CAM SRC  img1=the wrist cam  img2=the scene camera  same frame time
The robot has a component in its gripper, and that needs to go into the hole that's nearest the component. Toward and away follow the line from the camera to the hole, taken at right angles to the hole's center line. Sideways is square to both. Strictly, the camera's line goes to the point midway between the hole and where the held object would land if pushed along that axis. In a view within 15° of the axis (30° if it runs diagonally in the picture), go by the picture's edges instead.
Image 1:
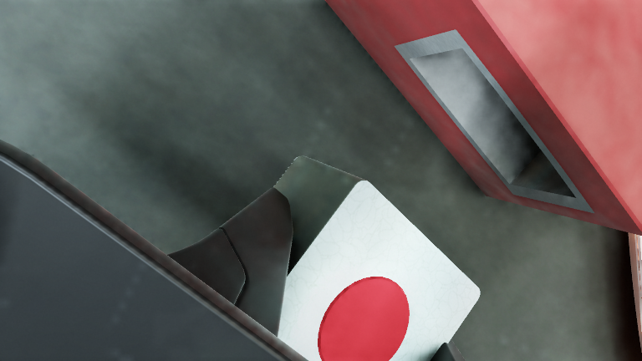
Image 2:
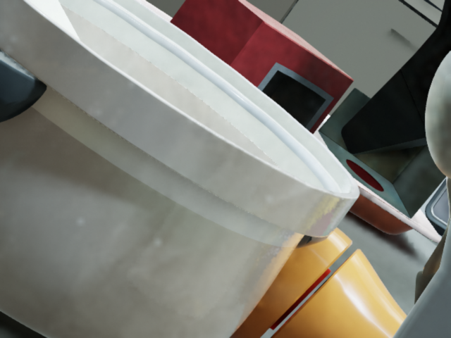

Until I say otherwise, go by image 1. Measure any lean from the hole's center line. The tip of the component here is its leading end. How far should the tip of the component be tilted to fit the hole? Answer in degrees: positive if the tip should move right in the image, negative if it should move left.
+8°
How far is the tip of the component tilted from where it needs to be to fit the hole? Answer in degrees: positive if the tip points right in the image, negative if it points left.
-8°
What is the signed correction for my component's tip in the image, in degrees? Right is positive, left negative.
8°
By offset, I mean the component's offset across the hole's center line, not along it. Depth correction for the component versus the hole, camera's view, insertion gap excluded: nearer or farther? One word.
farther
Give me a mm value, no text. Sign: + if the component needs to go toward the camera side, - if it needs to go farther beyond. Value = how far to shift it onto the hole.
-11.1
